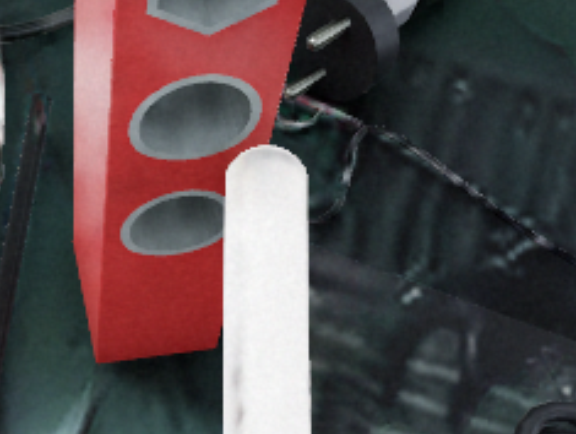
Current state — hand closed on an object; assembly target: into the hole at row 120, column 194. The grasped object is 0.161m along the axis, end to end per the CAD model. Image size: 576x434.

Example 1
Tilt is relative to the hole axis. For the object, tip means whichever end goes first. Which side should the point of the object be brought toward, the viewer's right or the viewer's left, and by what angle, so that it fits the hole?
The viewer's left, 11°

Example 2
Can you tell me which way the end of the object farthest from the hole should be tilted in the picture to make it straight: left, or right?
Right
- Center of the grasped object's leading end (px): [265, 165]
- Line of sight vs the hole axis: 55°
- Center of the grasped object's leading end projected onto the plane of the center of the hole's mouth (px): [261, 151]

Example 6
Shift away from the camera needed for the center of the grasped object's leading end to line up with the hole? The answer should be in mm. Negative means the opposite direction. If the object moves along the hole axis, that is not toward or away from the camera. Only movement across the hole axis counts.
-16

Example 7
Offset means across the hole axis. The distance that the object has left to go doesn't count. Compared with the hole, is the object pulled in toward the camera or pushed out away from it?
Pushed out

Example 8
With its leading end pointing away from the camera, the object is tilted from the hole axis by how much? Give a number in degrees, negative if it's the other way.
6

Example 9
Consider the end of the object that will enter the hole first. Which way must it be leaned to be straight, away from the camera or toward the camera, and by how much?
Toward the camera, 6°
